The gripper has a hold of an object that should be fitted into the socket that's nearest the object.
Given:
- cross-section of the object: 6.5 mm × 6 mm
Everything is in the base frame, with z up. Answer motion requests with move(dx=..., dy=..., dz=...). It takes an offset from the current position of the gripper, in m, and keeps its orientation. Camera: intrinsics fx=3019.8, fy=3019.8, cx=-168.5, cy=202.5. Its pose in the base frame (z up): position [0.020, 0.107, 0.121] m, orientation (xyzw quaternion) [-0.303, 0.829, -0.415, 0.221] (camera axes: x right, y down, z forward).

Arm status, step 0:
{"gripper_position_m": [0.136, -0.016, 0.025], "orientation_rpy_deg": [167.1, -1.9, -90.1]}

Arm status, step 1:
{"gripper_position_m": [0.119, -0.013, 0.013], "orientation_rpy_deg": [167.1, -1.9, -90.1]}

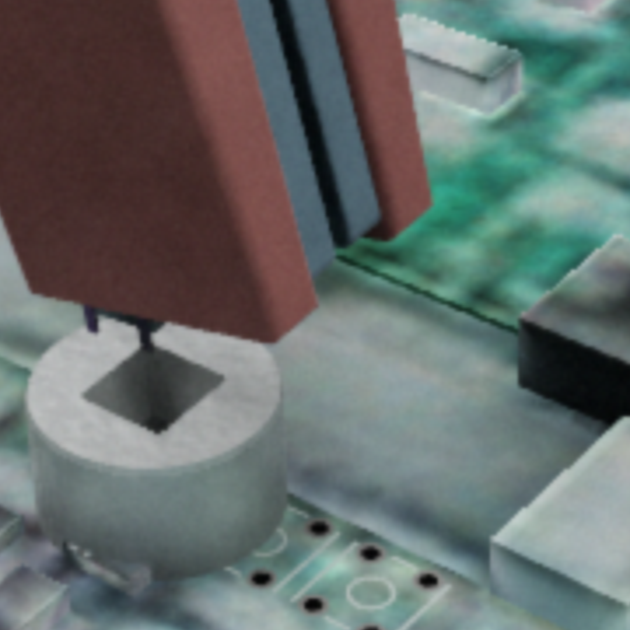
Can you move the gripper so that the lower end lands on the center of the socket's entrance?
move(dx=0.000, dy=0.000, dz=-0.006)

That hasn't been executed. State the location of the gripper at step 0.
[0.136, -0.016, 0.025]
